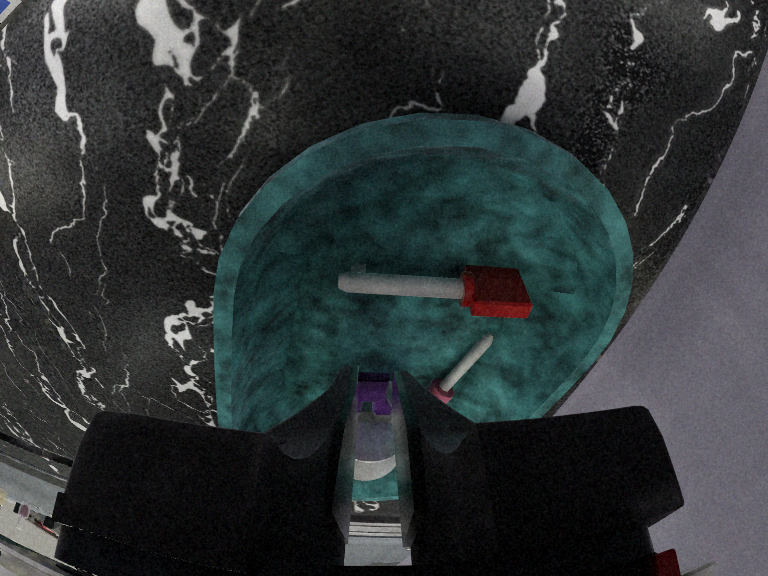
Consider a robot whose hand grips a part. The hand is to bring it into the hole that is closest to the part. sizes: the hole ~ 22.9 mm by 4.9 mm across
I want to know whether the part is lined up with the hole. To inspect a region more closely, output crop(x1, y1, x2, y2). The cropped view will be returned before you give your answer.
crop(310, 330, 410, 430)
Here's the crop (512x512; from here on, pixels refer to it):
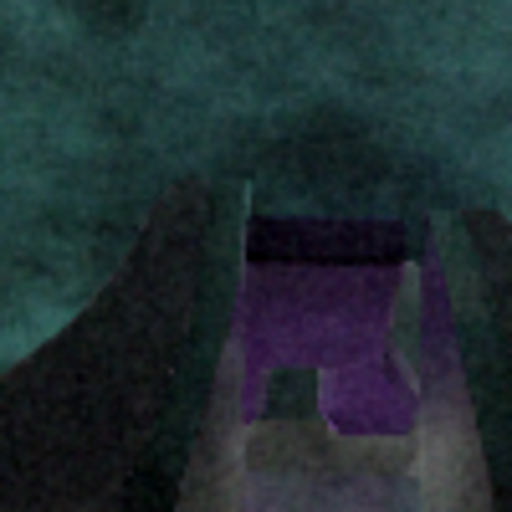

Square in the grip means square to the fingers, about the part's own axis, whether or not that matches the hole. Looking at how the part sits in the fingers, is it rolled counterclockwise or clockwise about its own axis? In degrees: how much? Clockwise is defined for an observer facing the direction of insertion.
Counterclockwise, 1°

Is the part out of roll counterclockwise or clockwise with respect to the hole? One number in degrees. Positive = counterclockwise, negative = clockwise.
1

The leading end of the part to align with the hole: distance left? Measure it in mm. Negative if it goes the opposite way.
-1.9

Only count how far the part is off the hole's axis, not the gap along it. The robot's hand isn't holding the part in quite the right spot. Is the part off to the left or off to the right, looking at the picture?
It's off to the left.

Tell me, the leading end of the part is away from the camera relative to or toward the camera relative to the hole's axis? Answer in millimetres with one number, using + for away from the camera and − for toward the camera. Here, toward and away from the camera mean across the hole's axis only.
2.2

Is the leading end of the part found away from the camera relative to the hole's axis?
Yes

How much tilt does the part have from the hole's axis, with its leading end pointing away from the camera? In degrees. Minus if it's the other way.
-1

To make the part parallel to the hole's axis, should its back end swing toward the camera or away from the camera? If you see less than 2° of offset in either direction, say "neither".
neither

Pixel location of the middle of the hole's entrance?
[305, 447]

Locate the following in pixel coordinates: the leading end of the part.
[289, 418]

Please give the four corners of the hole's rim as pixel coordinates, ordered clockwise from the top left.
[177, 416], [434, 424], [435, 475], [175, 468]

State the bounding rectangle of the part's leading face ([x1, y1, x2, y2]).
[165, 395, 412, 440]

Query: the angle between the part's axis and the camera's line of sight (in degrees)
21°

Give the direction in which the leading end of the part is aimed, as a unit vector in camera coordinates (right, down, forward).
[-0.08, 0.63, 0.77]

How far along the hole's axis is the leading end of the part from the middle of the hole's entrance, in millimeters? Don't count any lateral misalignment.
0.5 mm

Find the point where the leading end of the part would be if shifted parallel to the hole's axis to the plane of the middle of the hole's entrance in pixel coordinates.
[288, 420]

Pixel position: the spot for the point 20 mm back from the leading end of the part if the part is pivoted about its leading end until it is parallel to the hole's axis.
[303, 333]
